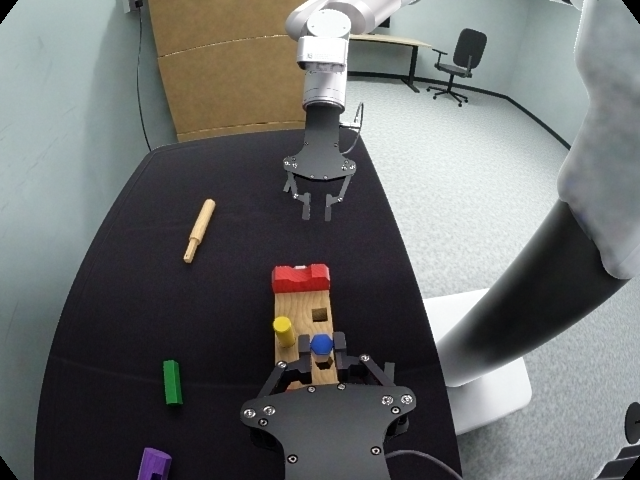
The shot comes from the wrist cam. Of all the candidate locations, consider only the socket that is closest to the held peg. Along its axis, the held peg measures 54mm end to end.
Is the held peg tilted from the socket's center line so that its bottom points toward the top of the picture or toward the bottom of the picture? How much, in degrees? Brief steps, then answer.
Bottom at (321,354)
50 mm back along its center line: (321,345)
If it were straight, that would be at (321,334)
The difference has a component of 10.1 px toward the bottom of the picture
At about 1.31 px/mm, that's 10.1 / 1.31 = 7.7 mm
Its rear end leans asin(7.7 / 50) = 9° that way, so its bottom points toward the top of the picture
=> 9° up
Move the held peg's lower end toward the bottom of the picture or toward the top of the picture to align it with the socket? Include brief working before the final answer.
Bottom at (321,354), socket at (324,361)
Gap along the axis ≈ 20.4 mm
Pushed straight in, it lands at (320,359)
Its miss has a component of 1.9 px toward the top of the picture
Scale that way ≈ 0.99 px/mm
Offset = 1.9 / 0.99 = 1.9 mm
=> down
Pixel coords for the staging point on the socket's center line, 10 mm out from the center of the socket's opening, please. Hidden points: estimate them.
(324,359)
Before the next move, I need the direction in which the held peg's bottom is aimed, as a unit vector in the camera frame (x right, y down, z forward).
[0.00, 0.53, 0.85]
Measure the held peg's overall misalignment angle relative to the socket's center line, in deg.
9
